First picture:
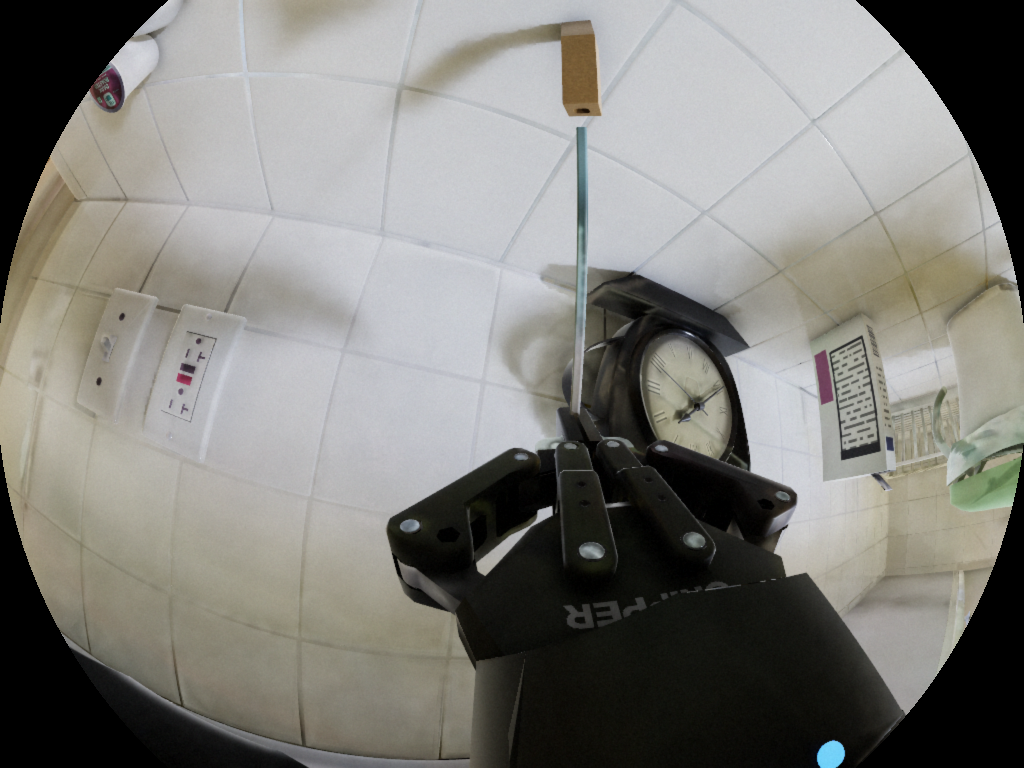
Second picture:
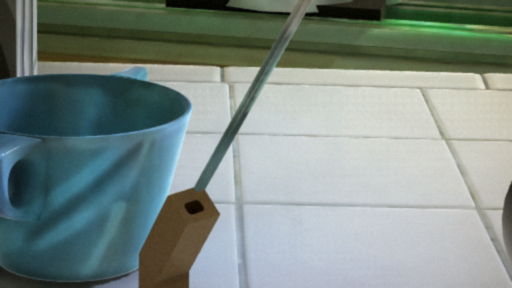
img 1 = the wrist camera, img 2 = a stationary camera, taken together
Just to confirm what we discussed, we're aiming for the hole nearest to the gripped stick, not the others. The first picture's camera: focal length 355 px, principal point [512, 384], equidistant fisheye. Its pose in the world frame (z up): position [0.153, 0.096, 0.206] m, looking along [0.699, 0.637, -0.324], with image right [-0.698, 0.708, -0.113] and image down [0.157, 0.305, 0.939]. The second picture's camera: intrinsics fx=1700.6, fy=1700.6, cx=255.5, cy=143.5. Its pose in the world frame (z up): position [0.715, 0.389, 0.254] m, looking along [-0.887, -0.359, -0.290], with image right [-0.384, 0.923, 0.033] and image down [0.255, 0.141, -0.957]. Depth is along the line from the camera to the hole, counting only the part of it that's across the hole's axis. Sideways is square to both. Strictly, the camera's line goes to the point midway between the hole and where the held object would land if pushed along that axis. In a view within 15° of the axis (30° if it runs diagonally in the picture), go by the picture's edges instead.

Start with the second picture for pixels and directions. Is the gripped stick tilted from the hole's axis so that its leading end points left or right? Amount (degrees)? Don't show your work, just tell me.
1.2 deg left
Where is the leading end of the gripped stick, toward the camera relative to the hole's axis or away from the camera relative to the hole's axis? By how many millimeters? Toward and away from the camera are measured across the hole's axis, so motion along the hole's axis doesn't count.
1.3 mm away
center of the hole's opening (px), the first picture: [581, 110]
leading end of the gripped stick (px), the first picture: [581, 128]
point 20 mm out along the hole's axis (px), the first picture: [582, 152]
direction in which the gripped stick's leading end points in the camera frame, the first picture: [0.00, -0.94, -0.33]
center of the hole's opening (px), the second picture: [194, 207]
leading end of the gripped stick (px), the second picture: [199, 187]
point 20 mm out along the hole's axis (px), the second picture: [211, 174]
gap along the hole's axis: 9.4 mm
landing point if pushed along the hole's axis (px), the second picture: [191, 202]
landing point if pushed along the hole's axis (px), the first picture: [581, 109]
